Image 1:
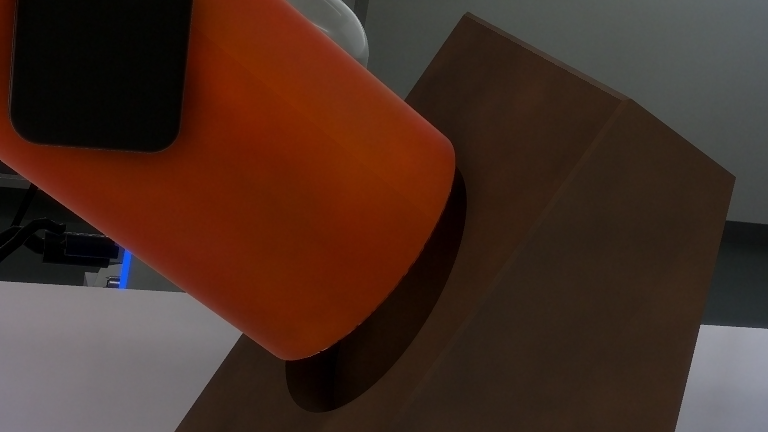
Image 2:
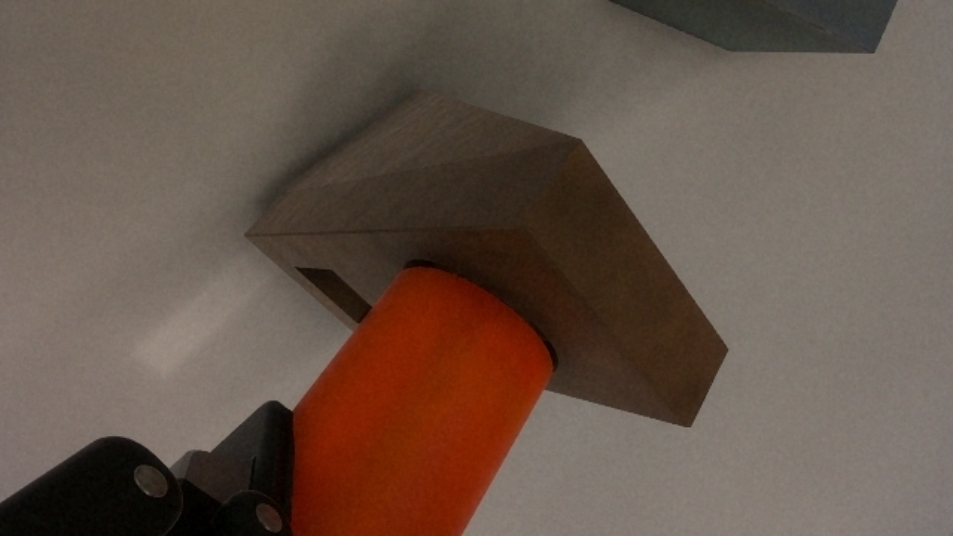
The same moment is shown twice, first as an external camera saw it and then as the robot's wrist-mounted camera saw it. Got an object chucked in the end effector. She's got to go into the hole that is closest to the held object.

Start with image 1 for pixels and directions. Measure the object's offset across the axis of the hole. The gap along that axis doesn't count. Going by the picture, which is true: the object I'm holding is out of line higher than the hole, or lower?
higher

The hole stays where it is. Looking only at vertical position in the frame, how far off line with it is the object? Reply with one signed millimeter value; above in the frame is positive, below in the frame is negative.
+4.1 mm

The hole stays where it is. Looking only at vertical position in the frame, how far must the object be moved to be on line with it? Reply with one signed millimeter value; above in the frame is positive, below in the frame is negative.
-4.1 mm

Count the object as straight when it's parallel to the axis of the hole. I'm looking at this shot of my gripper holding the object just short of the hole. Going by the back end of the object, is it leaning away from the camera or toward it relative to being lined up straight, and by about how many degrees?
Away from the camera, 2°

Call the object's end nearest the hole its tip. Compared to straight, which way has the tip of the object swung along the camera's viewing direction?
Toward the camera

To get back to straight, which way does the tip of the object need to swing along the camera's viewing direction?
Away from the camera

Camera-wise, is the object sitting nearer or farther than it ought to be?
farther

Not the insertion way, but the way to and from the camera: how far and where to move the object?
1.7 mm closer to the camera

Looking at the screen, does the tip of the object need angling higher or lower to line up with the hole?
Higher
